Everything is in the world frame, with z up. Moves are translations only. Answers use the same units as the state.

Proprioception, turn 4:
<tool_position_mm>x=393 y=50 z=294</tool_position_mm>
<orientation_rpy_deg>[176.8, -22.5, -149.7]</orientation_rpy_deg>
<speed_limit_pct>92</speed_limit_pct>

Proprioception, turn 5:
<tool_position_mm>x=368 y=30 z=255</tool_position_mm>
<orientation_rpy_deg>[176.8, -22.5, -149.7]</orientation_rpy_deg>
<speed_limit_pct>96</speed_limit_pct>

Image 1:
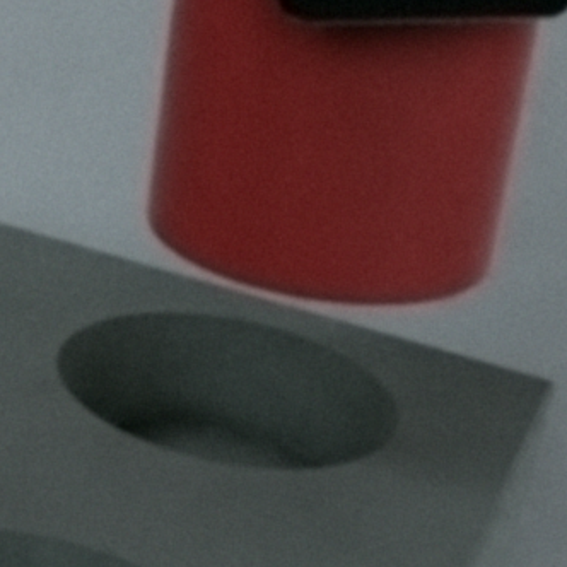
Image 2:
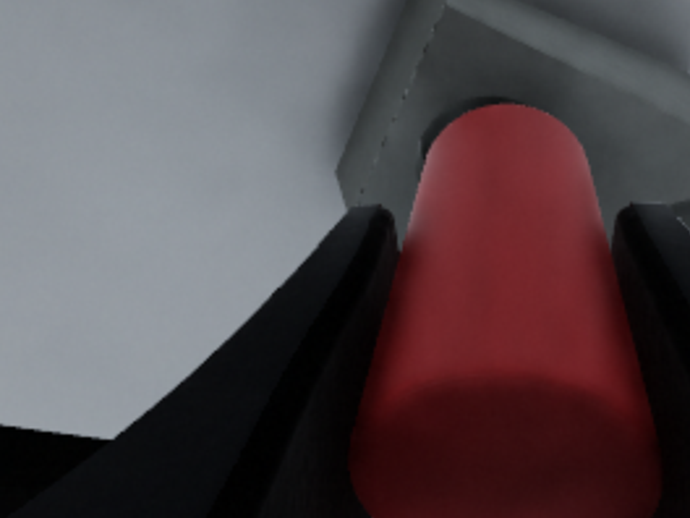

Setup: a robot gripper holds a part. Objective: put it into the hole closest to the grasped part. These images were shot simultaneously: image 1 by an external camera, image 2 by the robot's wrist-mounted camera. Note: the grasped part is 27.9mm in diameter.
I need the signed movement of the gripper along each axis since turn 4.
x=-25 y=-20 z=-39
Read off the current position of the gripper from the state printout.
x=368 y=30 z=255
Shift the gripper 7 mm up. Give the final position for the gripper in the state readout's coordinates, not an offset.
x=368 y=30 z=262
